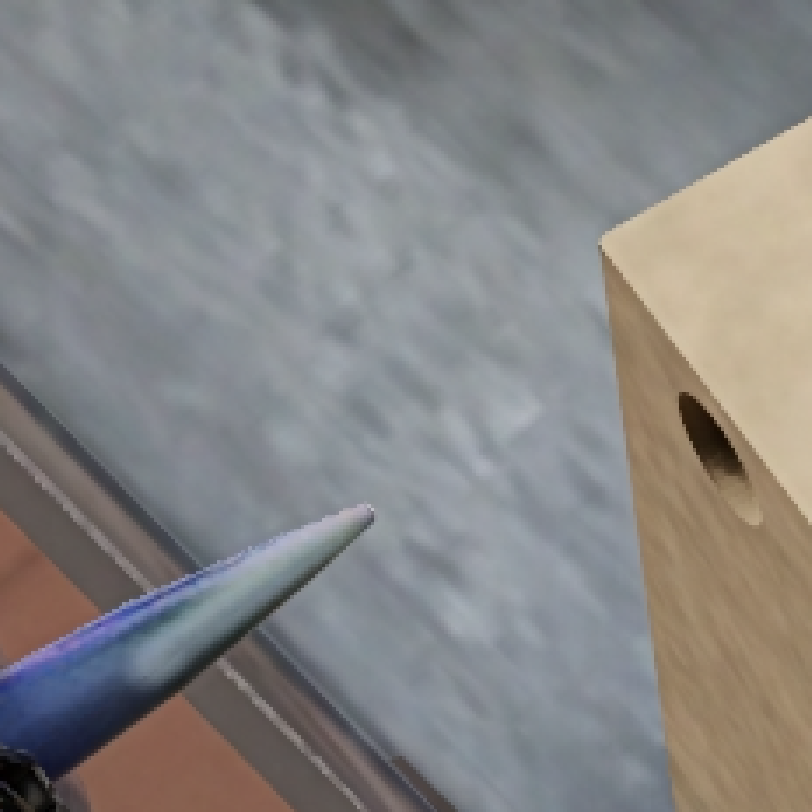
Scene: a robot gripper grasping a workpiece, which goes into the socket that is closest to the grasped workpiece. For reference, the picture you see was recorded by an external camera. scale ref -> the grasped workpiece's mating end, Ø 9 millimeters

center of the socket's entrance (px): [719, 458]
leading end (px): [372, 510]
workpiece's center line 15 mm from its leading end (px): [183, 628]
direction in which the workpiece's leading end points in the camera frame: [0.85, -0.53, 0.06]
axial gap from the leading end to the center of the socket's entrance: 21.3 mm
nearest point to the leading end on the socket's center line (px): [447, 614]
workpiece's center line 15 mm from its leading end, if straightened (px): [180, 619]
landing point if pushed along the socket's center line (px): [641, 358]
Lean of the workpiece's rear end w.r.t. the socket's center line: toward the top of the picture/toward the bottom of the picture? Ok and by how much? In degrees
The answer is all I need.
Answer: down, 2°
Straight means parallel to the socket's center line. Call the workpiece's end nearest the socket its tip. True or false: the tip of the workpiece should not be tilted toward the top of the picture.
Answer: True
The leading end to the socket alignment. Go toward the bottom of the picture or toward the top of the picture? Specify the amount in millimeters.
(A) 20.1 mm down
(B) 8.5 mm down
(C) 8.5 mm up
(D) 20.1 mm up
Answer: B
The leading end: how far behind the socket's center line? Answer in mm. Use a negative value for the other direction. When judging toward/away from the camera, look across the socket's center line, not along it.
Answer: 5.2
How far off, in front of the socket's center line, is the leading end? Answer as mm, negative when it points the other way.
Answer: -5.2
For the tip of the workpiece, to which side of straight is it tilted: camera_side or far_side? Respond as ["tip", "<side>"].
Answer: ["tip", "camera_side"]
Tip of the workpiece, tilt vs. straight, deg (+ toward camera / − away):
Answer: 5°
